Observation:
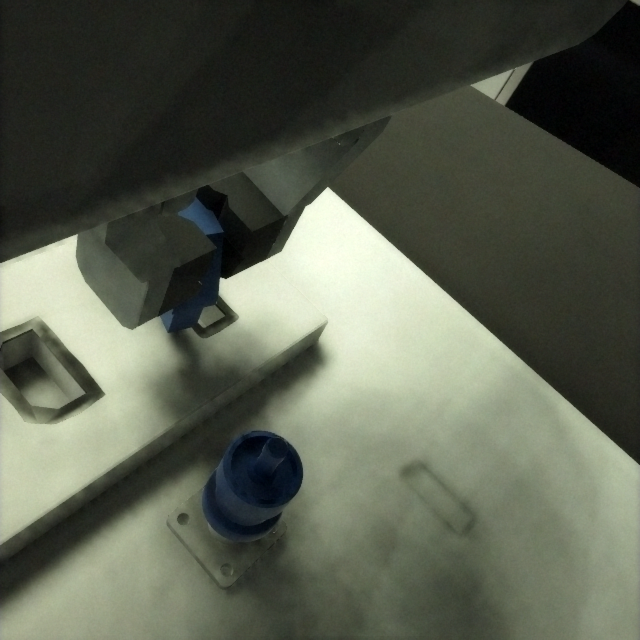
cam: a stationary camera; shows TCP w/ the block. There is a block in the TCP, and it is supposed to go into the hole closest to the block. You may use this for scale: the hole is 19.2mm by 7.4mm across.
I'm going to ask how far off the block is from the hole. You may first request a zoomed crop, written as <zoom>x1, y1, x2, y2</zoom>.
<zoom>70, 180, 310, 420</zoom>
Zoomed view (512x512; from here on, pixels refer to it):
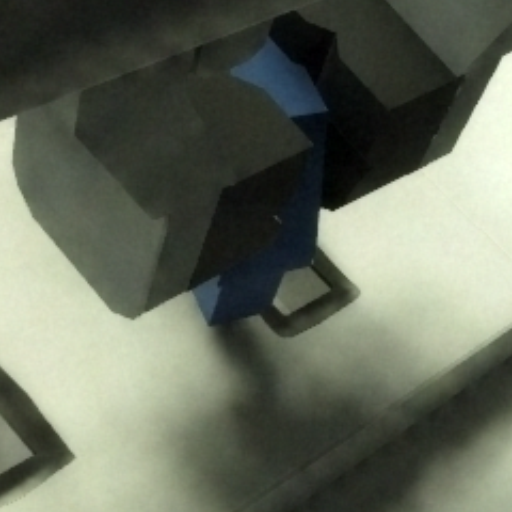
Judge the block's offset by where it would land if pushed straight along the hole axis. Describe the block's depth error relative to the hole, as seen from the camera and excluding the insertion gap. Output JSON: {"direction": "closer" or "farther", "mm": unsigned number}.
{"direction": "closer", "mm": 6}
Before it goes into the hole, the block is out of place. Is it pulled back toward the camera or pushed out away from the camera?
Pulled back
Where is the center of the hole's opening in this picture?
[253, 242]
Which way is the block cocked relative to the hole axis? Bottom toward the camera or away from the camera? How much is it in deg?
Away, 4.0 degrees
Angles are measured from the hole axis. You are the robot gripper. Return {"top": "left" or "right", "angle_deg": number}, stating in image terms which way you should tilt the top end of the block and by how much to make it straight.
{"top": "left", "angle_deg": 2.2}
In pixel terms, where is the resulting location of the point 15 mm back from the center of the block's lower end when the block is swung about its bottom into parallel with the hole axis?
[229, 145]
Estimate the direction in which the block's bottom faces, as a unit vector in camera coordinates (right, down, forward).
[-0.38, 0.54, 0.75]
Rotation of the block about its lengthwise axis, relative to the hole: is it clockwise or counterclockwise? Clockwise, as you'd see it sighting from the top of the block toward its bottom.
Clockwise
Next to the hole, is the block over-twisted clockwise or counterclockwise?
clockwise
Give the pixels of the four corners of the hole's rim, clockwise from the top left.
[169, 196], [223, 172], [336, 288], [284, 317]
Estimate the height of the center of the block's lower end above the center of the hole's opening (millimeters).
4 mm
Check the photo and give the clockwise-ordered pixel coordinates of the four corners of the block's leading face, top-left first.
[141, 182], [201, 171], [269, 312], [208, 327]
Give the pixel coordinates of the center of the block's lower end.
[204, 246]
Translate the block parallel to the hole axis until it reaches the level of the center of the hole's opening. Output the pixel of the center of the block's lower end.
[199, 270]
